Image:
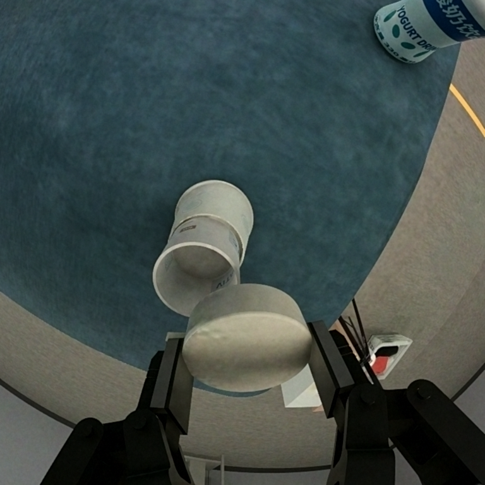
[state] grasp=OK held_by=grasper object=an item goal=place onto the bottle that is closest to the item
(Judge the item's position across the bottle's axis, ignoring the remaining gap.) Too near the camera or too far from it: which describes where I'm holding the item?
Too far from it.
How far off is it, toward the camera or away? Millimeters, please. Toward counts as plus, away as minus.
-6.0 mm
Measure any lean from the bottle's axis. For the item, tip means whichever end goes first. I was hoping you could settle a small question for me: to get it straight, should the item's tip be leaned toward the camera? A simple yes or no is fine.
No
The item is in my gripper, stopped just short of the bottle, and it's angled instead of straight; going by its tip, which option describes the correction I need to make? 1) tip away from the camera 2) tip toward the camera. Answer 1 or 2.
1
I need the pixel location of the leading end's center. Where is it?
(245, 329)
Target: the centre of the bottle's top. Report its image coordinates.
(195, 283)
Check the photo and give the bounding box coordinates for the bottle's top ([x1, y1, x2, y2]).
[152, 242, 240, 318]
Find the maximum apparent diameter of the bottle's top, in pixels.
89
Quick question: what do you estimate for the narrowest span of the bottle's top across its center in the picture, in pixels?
75
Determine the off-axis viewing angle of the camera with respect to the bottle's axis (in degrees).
33
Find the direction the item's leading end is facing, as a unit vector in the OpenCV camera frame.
[-0.06, -0.43, 0.90]
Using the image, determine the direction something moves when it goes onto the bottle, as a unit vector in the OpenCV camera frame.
[-0.04, -0.37, 0.93]
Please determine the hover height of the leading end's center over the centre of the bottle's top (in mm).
26.7
